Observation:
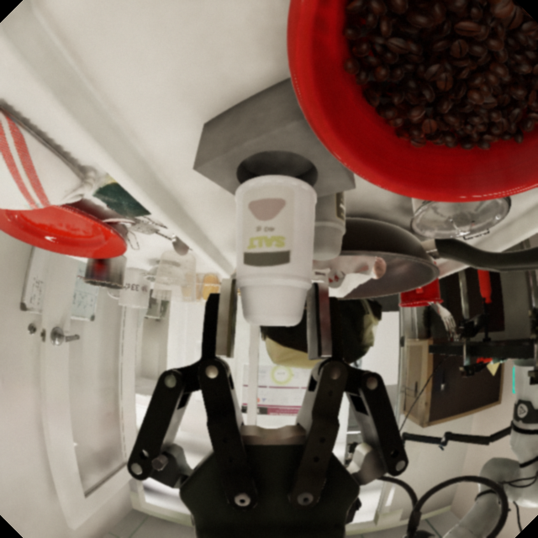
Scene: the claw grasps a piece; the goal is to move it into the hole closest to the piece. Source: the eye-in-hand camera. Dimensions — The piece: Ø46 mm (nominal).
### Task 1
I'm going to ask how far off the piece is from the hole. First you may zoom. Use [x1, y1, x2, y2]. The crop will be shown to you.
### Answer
[130, 140, 380, 390]
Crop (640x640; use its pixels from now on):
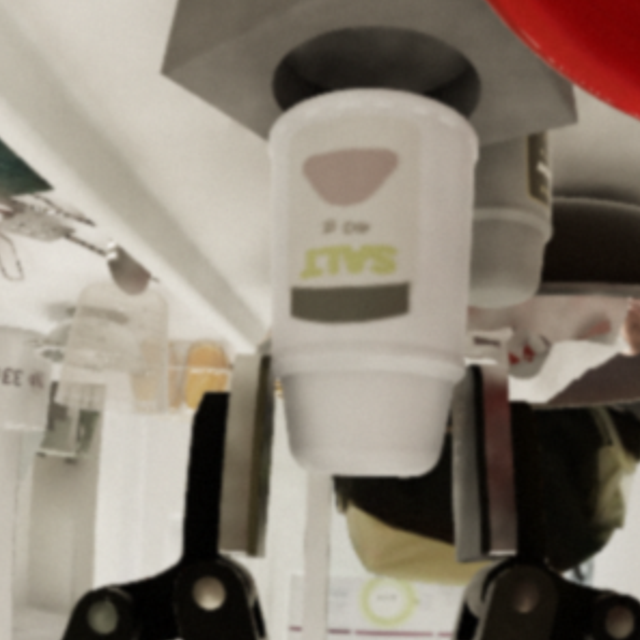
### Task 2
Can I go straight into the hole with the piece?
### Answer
Yes. It's lined up and straight, so push it straight in.
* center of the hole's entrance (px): x=376, y=93
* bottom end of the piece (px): x=373, y=145
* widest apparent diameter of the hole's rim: 209 px
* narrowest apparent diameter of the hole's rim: 120 px
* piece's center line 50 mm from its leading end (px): x=367, y=370
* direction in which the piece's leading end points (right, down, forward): [0.03, -0.97, 0.23]
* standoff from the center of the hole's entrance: 15 mm
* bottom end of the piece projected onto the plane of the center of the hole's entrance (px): x=374, y=92
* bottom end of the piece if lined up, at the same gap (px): x=375, y=146
